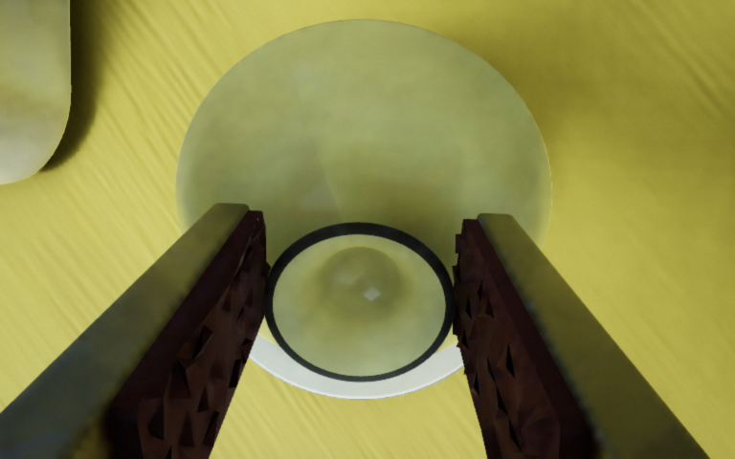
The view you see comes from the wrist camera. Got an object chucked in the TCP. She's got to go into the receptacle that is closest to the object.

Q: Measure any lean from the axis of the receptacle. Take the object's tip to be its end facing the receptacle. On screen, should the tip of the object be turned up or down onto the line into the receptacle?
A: down
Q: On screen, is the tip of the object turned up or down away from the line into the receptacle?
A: up
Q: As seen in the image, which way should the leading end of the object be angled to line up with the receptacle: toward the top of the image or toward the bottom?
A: bottom
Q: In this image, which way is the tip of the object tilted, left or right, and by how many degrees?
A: Left, 6 degrees
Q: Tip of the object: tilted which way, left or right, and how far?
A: 6° to the left
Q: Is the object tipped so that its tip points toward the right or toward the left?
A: Its tip points toward the left.
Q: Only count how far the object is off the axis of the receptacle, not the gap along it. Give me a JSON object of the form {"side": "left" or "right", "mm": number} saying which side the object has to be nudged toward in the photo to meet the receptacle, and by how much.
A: {"side": "left", "mm": 6.1}
